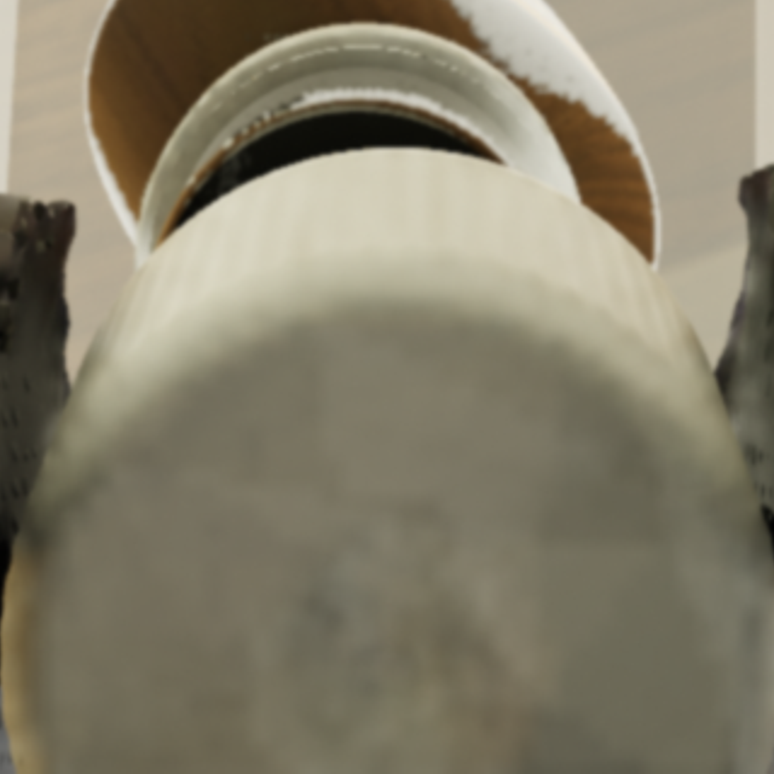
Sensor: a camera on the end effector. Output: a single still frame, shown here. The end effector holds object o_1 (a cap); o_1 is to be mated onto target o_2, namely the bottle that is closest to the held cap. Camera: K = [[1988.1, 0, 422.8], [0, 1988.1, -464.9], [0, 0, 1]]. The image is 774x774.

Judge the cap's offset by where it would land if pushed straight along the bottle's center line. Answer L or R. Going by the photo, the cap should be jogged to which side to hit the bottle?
L
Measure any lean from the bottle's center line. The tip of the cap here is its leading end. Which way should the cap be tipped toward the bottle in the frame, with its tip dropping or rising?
dropping
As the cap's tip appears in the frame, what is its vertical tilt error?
Tip tilted up
